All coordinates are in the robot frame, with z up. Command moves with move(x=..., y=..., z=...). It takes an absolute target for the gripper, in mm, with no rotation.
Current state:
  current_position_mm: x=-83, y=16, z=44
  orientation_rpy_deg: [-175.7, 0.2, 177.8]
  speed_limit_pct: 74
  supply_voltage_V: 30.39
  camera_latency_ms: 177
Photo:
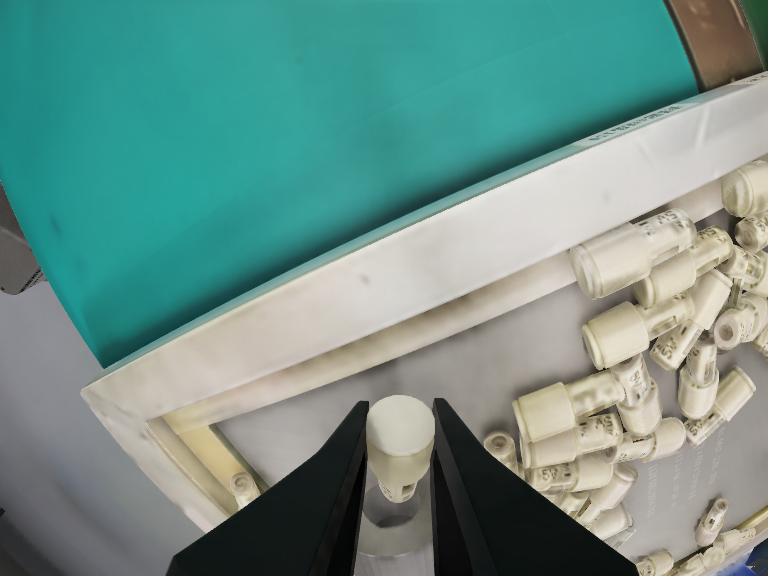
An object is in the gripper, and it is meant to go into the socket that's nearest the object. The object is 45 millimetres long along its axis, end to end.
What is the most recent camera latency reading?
177 ms
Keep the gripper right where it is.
move(x=-83, y=16, z=44)
